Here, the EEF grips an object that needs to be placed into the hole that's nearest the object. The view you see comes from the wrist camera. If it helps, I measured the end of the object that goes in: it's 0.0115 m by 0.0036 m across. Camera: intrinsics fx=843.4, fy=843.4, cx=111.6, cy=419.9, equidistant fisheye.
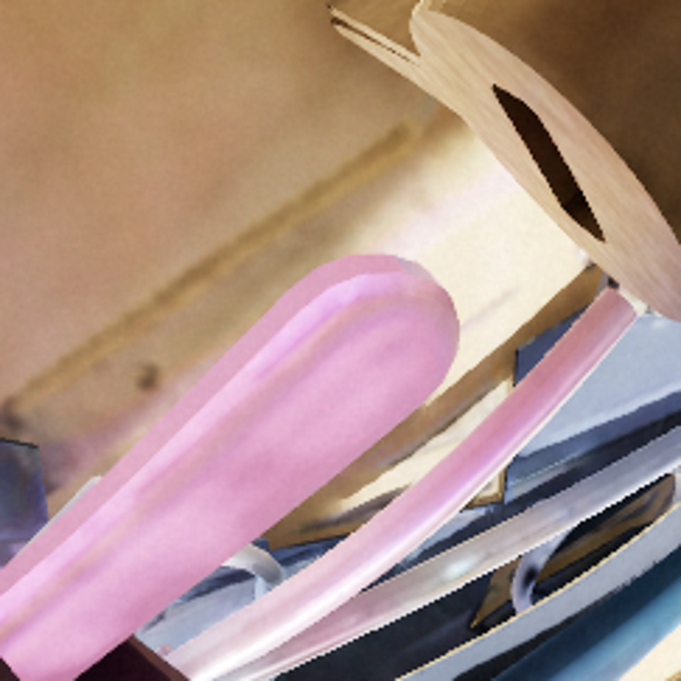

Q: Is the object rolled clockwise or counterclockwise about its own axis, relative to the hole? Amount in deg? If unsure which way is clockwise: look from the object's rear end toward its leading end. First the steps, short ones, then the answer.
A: Across its leading end, its midline runs from (428, 268) to (457, 299)
Matched to the hole, that would run from (427, 268) to (457, 300)
So it's rolled about 2° counterclockwise
Answer: Counterclockwise, 2°
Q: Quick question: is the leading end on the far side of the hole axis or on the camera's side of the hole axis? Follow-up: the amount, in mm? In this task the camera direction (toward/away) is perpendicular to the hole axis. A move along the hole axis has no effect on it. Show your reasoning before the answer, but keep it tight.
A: Leading end at (442, 283), hole at (553, 168)
Gap along the axis ≈ 9.4 mm
Pushed straight in, it lands at (566, 164)
Its miss has a component of 12.1 px towards the camera
Scale that way ≈ 4.13 px/mm
Offset = 12.1 / 4.13 = 2.9 mm
Answer: Camera's side, 2.9 mm
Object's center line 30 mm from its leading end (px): (62, 613)
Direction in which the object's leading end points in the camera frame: [0.68, -0.64, -0.36]
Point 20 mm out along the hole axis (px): (301, 405)
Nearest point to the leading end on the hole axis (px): (436, 280)
